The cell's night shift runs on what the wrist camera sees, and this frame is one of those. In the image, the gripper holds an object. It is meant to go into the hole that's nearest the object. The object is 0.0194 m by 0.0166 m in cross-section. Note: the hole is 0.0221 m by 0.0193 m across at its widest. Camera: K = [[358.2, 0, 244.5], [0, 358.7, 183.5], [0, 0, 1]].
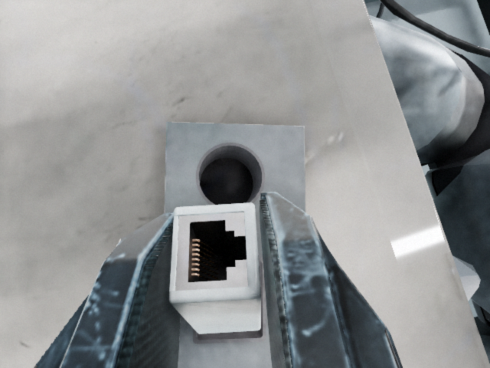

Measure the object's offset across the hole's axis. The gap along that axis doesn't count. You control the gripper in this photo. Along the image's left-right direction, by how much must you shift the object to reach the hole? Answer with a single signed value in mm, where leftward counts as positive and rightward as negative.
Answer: -1.0 mm
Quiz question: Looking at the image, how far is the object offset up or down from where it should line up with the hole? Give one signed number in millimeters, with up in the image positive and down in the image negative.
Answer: +2.8 mm
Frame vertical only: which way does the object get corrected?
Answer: Toward the bottom
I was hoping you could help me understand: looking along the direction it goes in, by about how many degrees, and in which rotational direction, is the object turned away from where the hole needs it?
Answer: 2° counterclockwise
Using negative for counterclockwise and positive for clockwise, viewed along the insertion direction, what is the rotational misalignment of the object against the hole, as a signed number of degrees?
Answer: -2°
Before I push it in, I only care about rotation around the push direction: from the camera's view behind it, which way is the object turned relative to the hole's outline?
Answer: Counterclockwise
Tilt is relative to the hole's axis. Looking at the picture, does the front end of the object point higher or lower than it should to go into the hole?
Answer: lower
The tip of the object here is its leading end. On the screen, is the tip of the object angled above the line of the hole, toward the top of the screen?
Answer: No
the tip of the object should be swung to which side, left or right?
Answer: left
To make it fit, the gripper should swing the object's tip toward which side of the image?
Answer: Left
